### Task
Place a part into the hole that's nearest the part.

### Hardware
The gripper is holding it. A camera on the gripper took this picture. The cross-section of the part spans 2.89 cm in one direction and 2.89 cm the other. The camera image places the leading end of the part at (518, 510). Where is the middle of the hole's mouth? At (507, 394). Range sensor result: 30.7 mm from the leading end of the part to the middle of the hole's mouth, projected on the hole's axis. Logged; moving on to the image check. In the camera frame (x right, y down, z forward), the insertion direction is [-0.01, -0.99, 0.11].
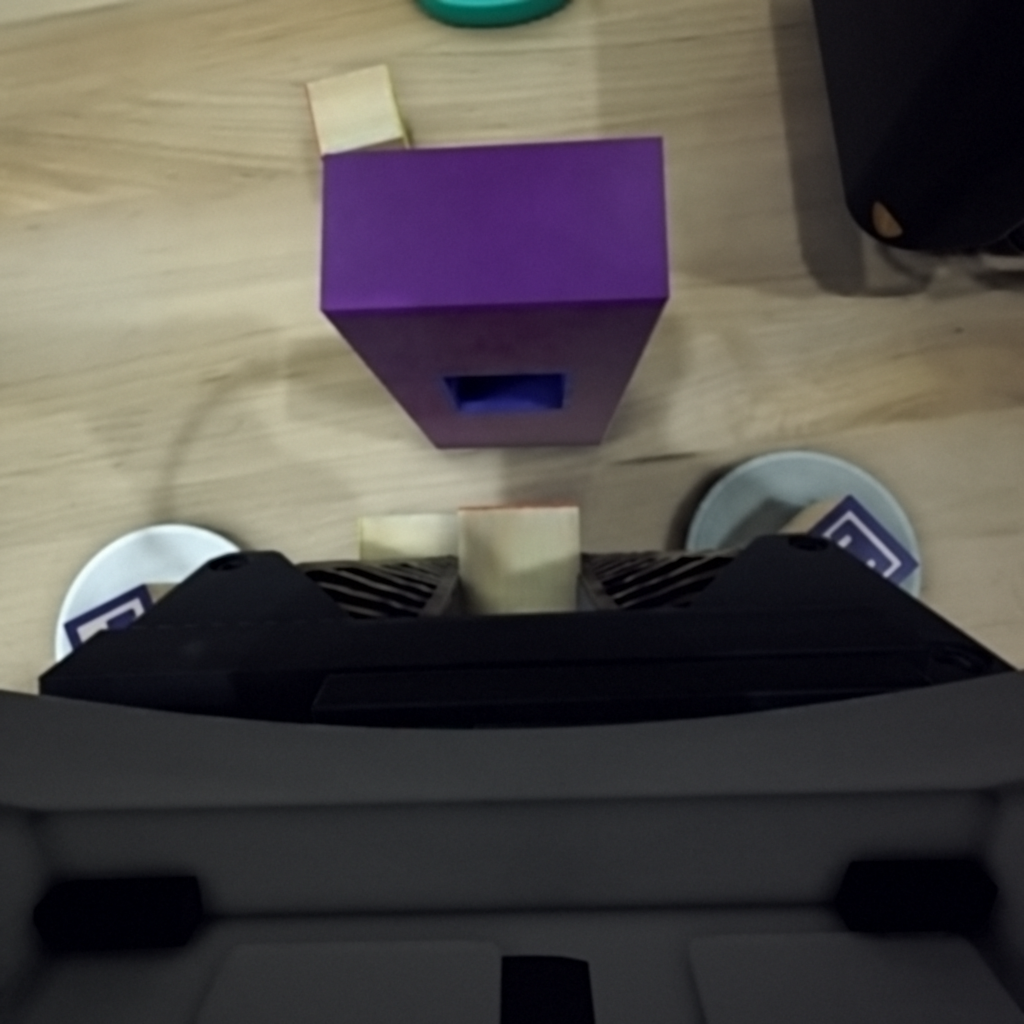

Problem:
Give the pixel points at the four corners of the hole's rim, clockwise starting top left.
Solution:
(442, 376), (566, 373), (562, 409), (459, 411)
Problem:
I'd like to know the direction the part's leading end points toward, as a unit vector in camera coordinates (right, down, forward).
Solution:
[-0.03, -1.00, 0.09]
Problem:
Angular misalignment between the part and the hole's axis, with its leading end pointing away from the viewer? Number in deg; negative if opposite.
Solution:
-1
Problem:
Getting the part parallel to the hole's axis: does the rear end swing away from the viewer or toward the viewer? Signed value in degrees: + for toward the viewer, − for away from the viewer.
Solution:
1
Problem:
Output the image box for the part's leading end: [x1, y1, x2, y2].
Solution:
[458, 503, 578, 516]
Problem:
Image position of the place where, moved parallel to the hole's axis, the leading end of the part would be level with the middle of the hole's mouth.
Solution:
(516, 398)
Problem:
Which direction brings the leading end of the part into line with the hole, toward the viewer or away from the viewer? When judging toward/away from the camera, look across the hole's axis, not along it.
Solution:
Toward
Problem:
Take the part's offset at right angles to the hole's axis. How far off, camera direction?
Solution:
3.3 mm too far from the camera.
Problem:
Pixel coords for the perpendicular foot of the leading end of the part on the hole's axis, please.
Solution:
(509, 509)
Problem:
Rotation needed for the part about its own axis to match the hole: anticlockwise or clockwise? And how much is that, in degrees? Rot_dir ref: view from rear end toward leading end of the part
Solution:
2 degrees anticlockwise
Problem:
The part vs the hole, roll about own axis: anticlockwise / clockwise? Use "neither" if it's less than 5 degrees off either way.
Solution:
neither
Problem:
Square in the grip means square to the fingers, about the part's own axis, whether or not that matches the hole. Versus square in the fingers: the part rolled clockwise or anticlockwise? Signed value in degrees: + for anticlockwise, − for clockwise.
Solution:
-1
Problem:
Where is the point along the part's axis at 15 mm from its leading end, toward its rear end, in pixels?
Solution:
(519, 567)
